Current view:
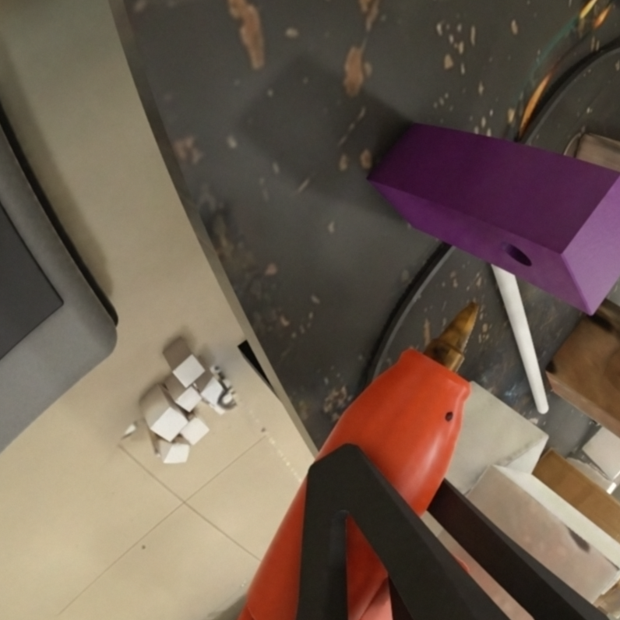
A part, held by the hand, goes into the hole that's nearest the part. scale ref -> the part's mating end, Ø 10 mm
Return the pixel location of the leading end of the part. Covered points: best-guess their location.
(474, 303)

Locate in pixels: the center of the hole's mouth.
(515, 253)

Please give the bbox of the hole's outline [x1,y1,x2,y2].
[500, 241, 531, 266]

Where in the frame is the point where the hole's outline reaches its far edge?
(512, 258)

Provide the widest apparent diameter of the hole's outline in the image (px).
39

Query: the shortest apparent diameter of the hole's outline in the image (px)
11

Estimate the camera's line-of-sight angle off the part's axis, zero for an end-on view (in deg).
79

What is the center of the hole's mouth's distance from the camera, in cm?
13.6 cm

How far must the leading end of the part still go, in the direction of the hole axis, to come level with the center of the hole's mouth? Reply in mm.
20.6 mm

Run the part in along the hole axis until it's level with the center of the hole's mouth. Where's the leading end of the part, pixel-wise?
(519, 245)

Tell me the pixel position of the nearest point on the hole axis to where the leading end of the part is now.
(474, 308)

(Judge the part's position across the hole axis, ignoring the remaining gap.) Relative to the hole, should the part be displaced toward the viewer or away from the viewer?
Away from the viewer

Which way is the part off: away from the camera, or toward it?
toward

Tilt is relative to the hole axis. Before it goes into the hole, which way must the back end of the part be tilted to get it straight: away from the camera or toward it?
The back end must be tilted 3° away from the camera.

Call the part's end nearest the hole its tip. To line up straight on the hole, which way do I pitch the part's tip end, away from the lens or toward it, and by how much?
Toward the lens, 3°

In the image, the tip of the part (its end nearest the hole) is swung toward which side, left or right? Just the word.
left
